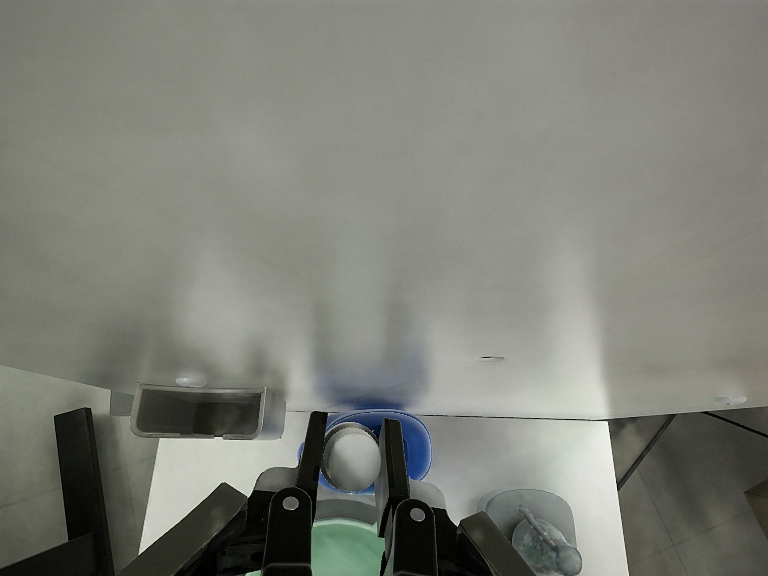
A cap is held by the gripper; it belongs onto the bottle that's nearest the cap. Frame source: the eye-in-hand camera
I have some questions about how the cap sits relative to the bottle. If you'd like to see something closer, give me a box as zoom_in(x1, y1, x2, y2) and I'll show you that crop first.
zoom_in(260, 350, 470, 560)
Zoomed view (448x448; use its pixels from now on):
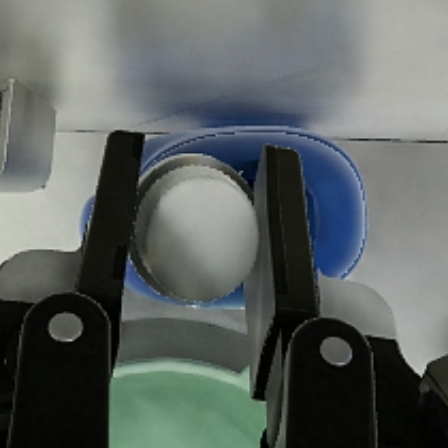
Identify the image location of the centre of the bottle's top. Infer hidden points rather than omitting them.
[266, 220]
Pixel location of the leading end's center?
[189, 223]
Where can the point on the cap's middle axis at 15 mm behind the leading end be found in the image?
[196, 231]
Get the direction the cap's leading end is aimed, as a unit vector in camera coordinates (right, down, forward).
[-0.16, 0.27, 0.95]
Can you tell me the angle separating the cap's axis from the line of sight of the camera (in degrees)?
7
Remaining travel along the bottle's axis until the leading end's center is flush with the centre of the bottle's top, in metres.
Unclear when looking along the axis: roughly 0.0000 to 0.0150 m. A look from the side would settle it.
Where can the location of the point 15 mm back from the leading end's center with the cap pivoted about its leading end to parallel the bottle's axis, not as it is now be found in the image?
[191, 226]
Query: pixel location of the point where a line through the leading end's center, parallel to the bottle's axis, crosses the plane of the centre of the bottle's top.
[189, 223]
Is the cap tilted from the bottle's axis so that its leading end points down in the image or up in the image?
Up
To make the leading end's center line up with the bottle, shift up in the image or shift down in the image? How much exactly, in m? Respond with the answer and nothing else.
0.0005 m up
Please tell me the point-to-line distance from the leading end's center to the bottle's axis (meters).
0.0149
